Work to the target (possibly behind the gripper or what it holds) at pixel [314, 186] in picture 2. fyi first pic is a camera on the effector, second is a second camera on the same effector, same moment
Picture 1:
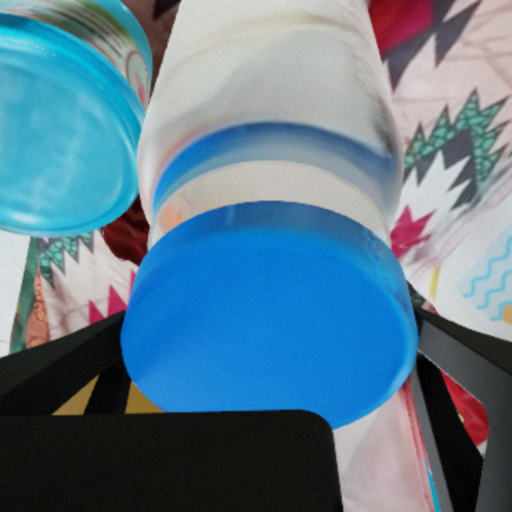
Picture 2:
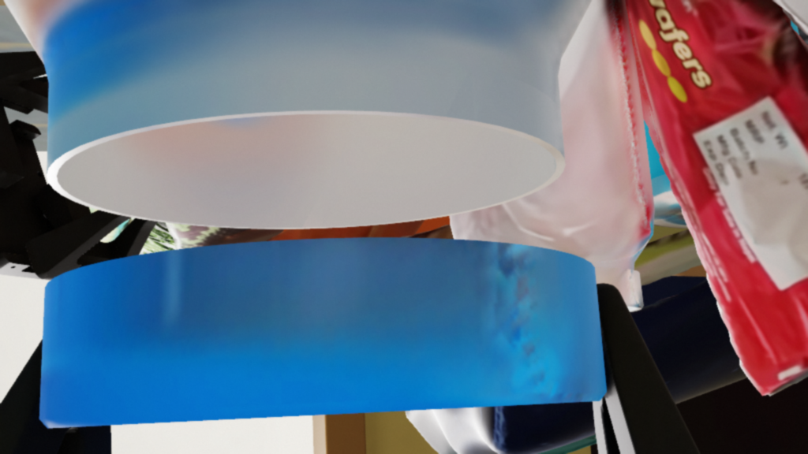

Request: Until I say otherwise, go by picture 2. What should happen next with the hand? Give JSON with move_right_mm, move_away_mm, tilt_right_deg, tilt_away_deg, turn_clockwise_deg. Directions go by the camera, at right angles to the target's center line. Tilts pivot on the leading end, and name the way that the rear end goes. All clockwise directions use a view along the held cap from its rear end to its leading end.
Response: {"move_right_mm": -1.5, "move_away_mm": -5.4, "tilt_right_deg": 0, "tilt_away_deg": 2, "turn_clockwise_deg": 0}
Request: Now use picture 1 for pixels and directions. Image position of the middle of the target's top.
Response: (270, 257)
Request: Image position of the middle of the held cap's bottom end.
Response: (271, 308)
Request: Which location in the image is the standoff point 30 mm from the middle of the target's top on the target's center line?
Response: (269, 339)
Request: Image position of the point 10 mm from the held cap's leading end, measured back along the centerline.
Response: (271, 336)
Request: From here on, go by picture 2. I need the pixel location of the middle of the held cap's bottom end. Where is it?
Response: (328, 290)
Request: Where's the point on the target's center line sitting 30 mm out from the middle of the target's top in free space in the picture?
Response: (321, 395)
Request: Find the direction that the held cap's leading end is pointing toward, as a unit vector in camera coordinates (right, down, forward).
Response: [-0.05, -0.98, 0.21]
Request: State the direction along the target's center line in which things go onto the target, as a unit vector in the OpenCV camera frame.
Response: [-0.05, -0.98, 0.17]
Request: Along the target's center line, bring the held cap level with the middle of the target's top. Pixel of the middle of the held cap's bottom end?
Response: (325, 193)
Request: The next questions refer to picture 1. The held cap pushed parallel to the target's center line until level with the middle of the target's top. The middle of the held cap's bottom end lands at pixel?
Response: (272, 270)
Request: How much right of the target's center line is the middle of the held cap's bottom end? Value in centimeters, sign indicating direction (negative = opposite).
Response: 0.1
